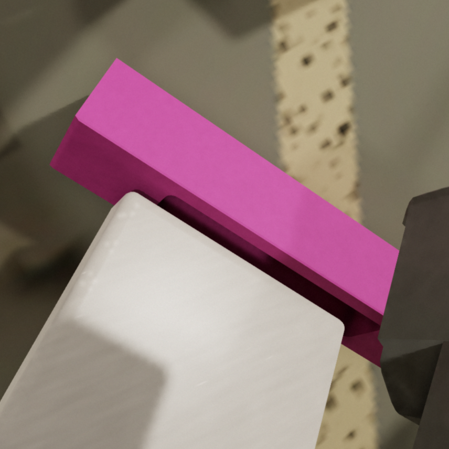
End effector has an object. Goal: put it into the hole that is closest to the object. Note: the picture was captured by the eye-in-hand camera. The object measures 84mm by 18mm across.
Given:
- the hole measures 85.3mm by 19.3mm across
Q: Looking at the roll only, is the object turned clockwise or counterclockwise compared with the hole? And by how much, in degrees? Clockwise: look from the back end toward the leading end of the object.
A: Clockwise, 0.7°
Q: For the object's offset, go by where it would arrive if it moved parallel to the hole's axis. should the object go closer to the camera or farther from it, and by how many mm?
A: farther from the camera, 3.4 mm
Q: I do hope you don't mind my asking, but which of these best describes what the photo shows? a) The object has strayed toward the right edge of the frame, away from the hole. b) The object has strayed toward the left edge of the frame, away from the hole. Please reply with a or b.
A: b
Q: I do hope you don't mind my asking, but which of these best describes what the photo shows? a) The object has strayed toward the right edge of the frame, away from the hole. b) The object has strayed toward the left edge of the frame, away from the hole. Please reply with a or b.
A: b
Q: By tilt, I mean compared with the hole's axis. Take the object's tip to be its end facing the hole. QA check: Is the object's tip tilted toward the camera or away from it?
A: The tip is tilted 4.2° toward the camera.
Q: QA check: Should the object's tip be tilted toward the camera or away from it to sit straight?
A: The tip should be tilted 4.2° away from the camera.
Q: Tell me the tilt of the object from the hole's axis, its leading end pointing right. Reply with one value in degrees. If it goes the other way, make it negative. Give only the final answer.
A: 1.7
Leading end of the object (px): (233, 263)
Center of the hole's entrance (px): (266, 272)
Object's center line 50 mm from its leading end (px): (170, 422)
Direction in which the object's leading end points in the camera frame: [0.37, -0.78, 0.51]
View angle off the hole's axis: 61.7°
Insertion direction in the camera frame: [0.33, -0.74, 0.58]
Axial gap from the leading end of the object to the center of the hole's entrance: 3.0 mm
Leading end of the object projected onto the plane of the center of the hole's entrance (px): (235, 256)
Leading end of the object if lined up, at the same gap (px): (264, 280)
